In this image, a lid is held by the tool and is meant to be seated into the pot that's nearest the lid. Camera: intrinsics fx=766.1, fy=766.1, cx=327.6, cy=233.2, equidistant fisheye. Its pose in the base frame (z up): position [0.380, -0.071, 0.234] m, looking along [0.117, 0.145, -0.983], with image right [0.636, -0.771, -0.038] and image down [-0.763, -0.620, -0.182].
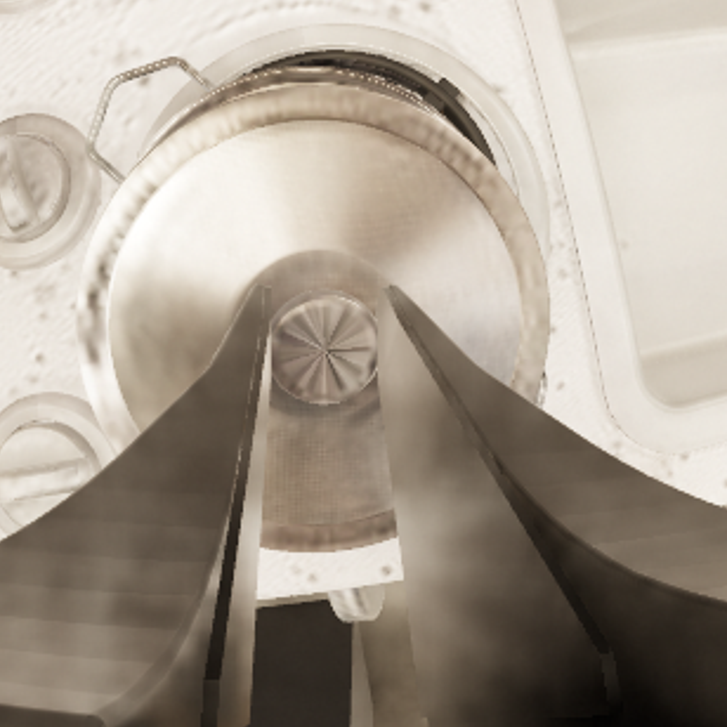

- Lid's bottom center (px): (317, 331)
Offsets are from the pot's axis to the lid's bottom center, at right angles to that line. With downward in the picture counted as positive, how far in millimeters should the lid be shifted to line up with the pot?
-19.2 mm
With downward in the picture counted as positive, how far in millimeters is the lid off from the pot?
+19.2 mm
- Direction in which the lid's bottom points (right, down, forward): [-0.08, -0.06, 0.99]
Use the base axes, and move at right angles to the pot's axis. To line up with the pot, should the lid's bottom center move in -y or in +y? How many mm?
+y, 16.3 mm
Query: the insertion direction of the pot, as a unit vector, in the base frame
[0.00, 0.00, -1.00]
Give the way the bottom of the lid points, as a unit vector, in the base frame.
[0.11, 0.25, -0.96]
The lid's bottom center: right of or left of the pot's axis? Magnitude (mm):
Right, 5.3 mm
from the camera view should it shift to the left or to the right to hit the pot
to the left
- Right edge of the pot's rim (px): (504, 259)
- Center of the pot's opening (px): (303, 260)
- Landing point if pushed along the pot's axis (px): (325, 339)
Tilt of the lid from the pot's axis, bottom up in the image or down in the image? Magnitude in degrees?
Up, 14 deg
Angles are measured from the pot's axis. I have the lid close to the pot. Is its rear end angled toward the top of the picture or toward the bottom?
Bottom
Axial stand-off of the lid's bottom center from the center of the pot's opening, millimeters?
Hard to tell when looking along the axis: roughly 28 to 48 mm. A look from the side would help.
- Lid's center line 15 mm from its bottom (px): (323, 347)
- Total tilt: 16 deg
